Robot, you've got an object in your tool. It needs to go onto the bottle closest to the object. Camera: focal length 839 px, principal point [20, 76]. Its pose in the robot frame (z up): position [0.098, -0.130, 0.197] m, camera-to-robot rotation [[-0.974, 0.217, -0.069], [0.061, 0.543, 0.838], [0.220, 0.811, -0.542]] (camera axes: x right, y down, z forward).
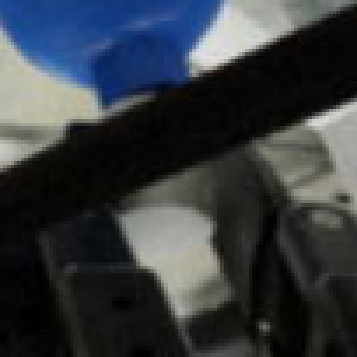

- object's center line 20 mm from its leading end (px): [162, 217]

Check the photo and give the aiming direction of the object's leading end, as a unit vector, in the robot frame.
[-0.24, 0.14, -0.96]
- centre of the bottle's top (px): [150, 107]

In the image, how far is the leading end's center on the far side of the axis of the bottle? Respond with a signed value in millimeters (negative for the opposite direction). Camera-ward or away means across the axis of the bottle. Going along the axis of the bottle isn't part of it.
2.1
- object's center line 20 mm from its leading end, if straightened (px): [186, 221]

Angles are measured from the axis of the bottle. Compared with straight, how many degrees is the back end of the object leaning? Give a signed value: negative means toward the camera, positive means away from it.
-11°

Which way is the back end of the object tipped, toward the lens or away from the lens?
Toward the lens

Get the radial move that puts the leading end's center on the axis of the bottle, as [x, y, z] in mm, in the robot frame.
[-0.4, -2.3, 0.0]
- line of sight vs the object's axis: 53°
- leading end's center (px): [154, 131]
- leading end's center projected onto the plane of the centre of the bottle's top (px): [147, 114]
